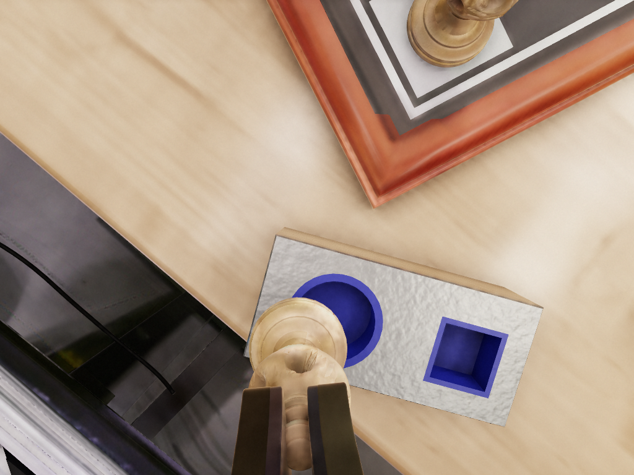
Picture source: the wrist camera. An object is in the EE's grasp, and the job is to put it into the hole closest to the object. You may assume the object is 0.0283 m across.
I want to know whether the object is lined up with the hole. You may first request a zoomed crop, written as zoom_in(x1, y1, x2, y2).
zoom_in(200, 195, 480, 475)
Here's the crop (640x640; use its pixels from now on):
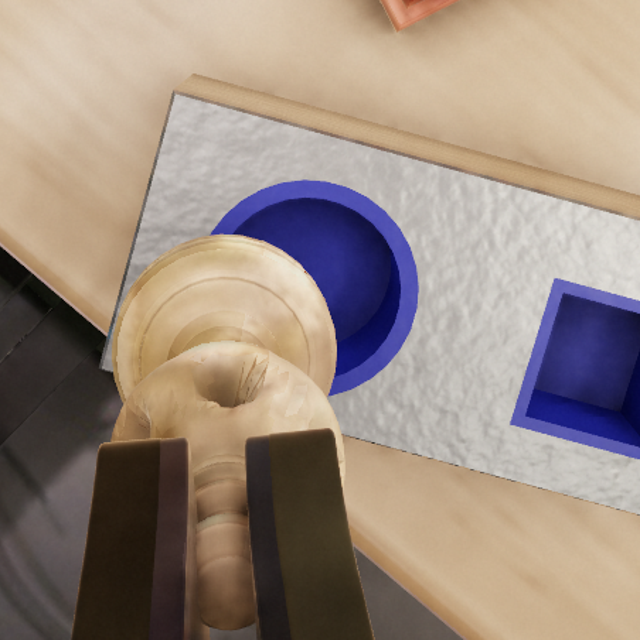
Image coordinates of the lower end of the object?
(224, 340)
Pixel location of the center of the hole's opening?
(306, 290)
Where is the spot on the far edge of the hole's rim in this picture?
(301, 381)
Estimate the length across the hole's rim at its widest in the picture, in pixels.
188 px
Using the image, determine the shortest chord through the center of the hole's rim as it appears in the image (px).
182 px
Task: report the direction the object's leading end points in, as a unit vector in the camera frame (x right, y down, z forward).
[-0.04, -0.03, 1.00]
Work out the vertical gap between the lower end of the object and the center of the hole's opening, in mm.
27.1 mm
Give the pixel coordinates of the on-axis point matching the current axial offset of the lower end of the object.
(310, 345)
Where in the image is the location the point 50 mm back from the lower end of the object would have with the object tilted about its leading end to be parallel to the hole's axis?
(192, 522)
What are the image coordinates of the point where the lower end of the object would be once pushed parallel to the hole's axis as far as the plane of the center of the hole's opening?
(234, 285)
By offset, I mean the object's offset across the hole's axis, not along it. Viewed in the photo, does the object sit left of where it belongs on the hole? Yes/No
Yes
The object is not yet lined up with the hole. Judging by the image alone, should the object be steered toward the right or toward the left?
Toward the right
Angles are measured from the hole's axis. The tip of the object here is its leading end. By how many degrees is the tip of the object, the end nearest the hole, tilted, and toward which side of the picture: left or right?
2.8° to the left
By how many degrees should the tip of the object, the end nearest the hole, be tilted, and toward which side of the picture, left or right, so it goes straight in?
2.8° to the right
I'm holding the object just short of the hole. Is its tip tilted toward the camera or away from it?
Away from the camera.
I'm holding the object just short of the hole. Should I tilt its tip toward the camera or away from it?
Toward the camera.
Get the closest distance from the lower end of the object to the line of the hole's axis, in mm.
11.3 mm
